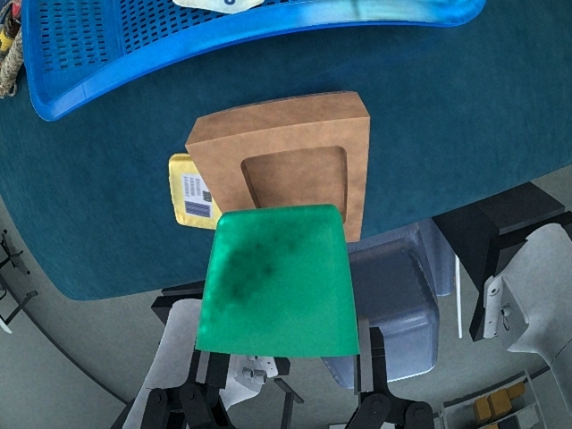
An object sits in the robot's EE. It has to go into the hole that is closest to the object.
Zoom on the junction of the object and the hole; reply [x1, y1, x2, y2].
[110, 80, 430, 400]
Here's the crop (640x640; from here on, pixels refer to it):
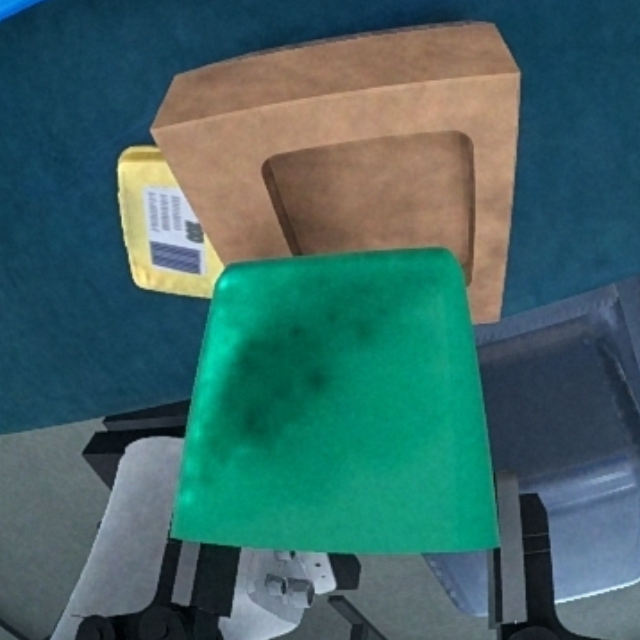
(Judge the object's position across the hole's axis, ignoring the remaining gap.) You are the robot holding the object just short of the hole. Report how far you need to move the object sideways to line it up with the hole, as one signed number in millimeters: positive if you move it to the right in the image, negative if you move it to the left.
+8.3 mm
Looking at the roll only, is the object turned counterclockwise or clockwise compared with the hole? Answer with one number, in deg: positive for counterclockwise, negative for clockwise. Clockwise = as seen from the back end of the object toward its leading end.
0
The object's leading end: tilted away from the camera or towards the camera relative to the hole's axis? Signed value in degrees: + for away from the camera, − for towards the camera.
-9
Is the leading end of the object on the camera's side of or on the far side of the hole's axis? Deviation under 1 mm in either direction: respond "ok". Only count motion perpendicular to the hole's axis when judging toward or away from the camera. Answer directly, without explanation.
ok
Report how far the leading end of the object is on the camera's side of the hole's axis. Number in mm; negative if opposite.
-0.2
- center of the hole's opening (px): (380, 233)
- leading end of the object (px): (356, 311)
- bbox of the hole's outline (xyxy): [252, 126, 475, 308]
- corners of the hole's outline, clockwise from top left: (252, 156), (475, 126), (473, 290), (313, 308)
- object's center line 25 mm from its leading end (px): (355, 396)
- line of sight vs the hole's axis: 48°
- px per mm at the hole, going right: 3.1
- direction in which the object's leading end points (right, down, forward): [0.01, -0.87, 0.49]
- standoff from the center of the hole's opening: 29.7 mm
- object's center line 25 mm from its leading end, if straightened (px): (358, 391)
